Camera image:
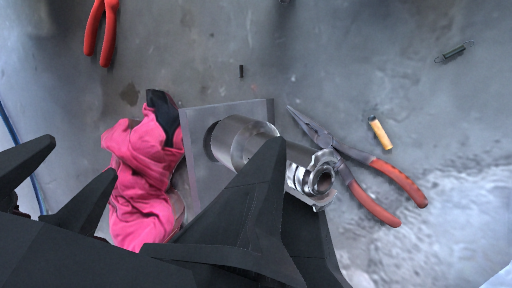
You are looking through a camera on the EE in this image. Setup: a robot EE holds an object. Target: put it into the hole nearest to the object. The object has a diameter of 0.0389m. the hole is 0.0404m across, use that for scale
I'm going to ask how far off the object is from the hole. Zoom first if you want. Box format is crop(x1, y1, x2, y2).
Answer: crop(110, 0, 360, 250)
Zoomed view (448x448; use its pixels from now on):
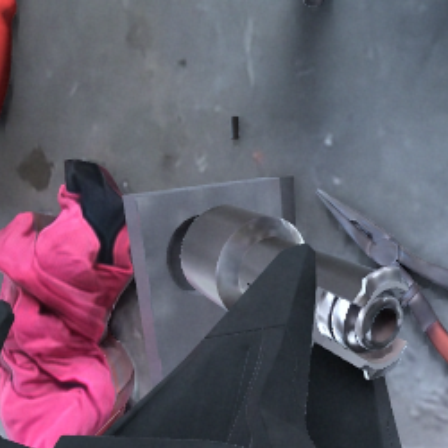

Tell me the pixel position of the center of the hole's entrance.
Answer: (204, 255)

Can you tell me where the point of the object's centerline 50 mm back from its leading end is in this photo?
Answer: (296, 284)

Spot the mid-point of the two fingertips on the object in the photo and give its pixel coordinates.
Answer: (319, 272)

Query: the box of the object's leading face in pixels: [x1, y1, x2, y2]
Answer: [180, 204, 263, 296]

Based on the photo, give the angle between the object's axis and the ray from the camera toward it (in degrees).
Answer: 31°

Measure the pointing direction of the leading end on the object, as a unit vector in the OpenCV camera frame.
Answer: [-0.54, -0.23, 0.81]

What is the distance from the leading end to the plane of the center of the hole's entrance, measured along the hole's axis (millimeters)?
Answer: 37.4 mm

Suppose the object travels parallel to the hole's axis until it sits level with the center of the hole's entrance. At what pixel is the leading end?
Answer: (184, 241)

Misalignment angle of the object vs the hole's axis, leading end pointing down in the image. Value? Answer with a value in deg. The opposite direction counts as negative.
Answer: -6

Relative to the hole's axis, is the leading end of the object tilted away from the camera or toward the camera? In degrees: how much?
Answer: away, 1°

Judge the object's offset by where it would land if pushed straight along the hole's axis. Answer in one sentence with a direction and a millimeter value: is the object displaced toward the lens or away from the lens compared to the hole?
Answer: It is displaced 12.5 mm toward the lens.

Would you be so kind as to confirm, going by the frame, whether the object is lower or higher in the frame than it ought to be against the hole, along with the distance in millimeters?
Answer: Higher, 3.8 mm

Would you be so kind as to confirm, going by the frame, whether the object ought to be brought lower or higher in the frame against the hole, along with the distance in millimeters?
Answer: Lower, 3.8 mm
